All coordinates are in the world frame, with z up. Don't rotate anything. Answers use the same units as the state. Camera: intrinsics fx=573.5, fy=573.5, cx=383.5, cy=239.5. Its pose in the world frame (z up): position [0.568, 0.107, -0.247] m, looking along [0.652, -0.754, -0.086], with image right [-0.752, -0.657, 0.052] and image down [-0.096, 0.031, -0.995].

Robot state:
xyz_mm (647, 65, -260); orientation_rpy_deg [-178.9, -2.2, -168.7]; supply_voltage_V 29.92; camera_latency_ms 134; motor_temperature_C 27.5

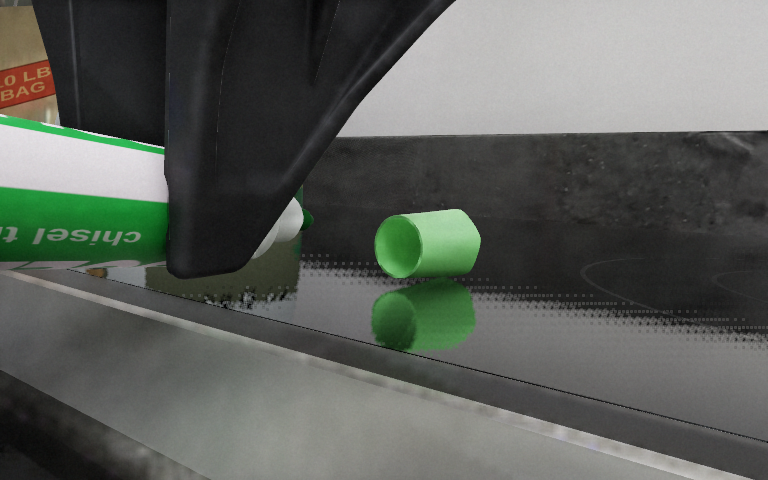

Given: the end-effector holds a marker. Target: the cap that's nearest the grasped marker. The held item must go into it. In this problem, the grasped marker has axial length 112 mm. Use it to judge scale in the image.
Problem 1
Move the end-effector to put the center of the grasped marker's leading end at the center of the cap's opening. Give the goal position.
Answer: (649, 34, -267)
